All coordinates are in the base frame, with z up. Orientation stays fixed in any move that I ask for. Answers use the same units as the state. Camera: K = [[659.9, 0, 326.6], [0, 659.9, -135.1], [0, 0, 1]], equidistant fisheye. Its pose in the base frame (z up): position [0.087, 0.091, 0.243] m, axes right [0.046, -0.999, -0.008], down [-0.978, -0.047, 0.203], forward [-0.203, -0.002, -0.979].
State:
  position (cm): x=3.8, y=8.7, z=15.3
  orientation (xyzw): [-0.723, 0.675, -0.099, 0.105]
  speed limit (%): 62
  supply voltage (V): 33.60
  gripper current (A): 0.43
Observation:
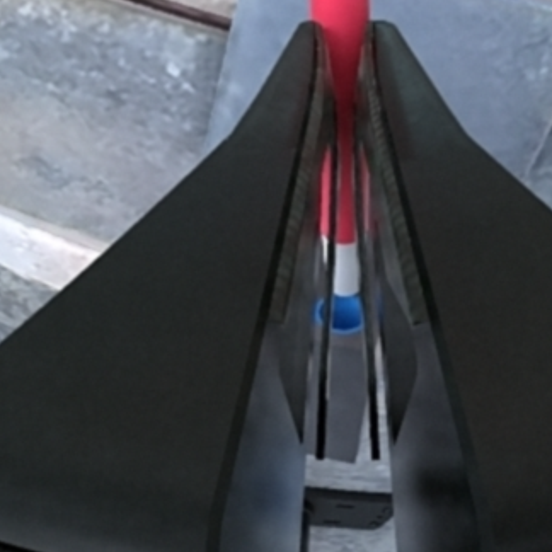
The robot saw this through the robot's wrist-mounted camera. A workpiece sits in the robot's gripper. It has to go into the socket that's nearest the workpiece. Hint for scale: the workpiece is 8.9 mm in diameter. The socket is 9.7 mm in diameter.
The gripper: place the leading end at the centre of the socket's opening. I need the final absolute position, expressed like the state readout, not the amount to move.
x=3.5, y=8.7, z=15.9
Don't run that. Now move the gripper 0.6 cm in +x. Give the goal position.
x=4.4, y=8.7, z=15.3
